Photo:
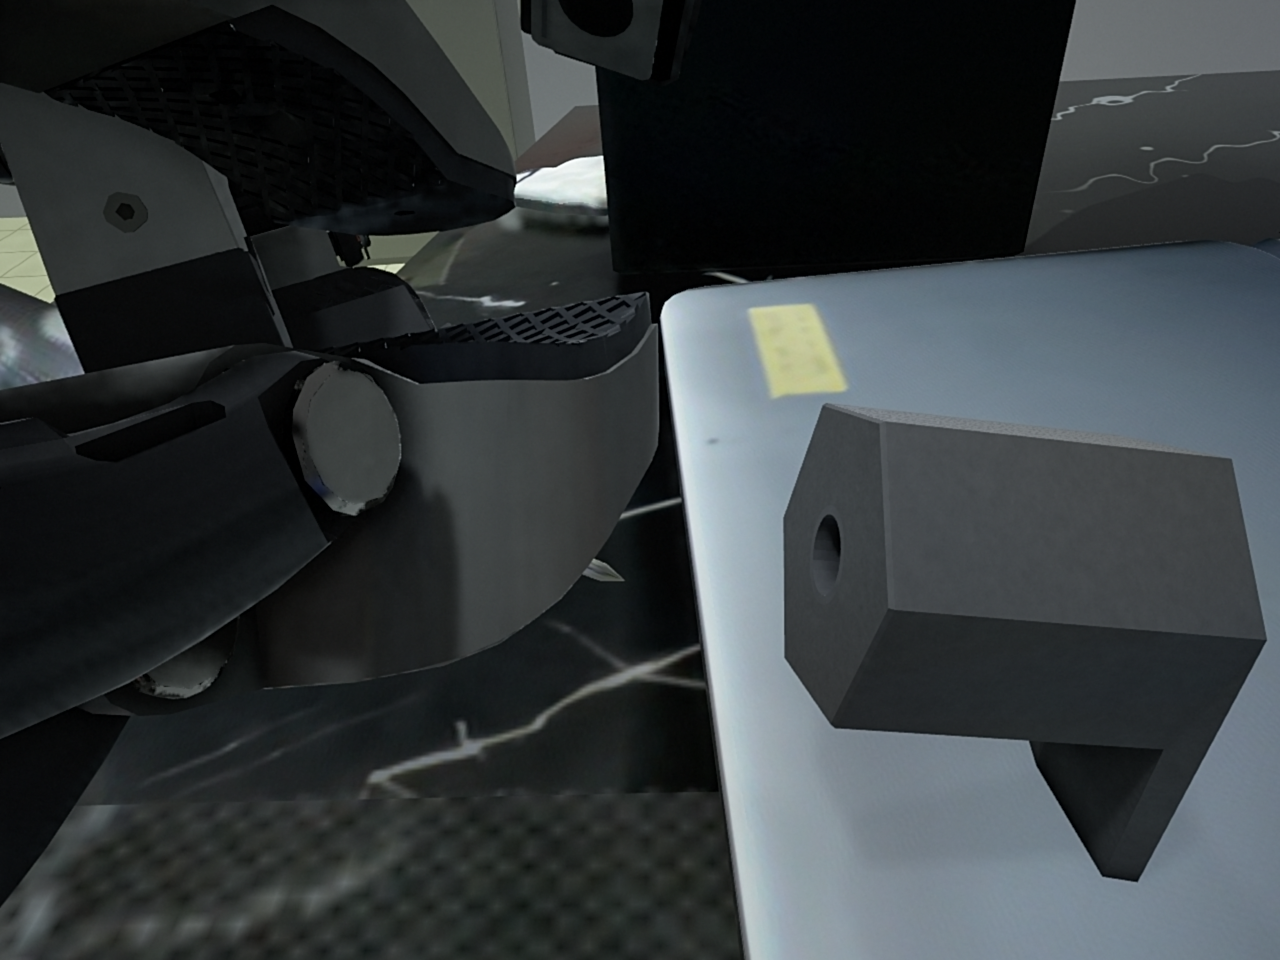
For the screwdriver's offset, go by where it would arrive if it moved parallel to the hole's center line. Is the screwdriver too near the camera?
No

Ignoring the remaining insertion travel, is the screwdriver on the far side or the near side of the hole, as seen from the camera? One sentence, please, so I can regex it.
It is on the far side.

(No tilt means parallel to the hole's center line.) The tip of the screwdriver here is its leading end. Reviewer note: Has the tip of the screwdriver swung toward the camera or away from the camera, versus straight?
The tip has swung 3° toward the camera.

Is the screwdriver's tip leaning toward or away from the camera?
It's leaning toward the camera.

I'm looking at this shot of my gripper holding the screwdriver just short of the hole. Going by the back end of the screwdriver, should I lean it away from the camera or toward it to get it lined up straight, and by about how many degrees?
Toward the camera, 3°

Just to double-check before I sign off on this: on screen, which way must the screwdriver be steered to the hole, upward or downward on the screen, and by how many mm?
Upward, 6 mm

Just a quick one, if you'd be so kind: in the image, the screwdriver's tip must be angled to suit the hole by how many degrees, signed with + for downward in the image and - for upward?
-16°

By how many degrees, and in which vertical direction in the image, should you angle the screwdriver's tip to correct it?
16° up
